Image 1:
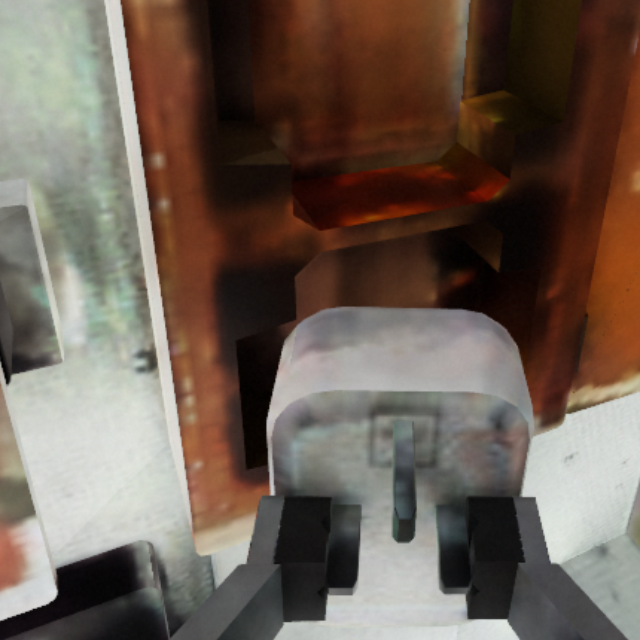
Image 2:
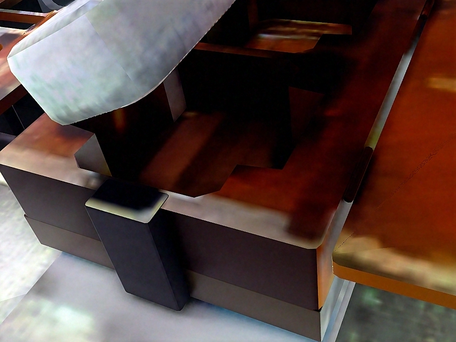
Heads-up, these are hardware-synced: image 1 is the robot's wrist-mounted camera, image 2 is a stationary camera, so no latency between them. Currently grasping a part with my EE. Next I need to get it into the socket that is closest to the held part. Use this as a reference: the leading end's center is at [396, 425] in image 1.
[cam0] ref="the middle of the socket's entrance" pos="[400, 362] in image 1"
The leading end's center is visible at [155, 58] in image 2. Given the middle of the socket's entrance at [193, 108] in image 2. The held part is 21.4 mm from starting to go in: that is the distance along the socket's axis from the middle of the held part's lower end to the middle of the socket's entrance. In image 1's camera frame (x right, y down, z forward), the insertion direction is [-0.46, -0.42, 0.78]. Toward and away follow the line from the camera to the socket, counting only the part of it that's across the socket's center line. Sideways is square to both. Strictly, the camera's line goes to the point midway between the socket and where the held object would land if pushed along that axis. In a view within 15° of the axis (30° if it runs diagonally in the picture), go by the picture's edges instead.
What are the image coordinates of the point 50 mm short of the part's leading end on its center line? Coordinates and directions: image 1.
[397, 614]
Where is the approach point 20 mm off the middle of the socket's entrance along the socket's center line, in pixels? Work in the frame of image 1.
[432, 407]
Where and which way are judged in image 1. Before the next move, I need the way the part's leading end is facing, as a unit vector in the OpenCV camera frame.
[-0.05, -0.47, 0.88]
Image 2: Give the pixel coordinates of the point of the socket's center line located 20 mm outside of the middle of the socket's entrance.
[182, 64]
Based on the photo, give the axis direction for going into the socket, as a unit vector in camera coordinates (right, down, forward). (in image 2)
[0.14, 0.73, 0.67]
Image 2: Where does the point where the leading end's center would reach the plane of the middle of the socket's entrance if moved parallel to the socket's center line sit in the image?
[168, 105]
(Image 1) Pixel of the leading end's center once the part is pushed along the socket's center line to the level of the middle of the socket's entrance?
[365, 375]
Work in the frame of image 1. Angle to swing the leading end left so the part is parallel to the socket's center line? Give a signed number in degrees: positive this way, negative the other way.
22
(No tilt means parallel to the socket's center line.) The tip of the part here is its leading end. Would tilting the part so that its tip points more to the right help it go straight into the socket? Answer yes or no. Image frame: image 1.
no
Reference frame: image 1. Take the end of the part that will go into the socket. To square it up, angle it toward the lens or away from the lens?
Toward the lens
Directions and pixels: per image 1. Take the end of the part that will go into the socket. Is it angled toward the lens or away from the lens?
Away from the lens
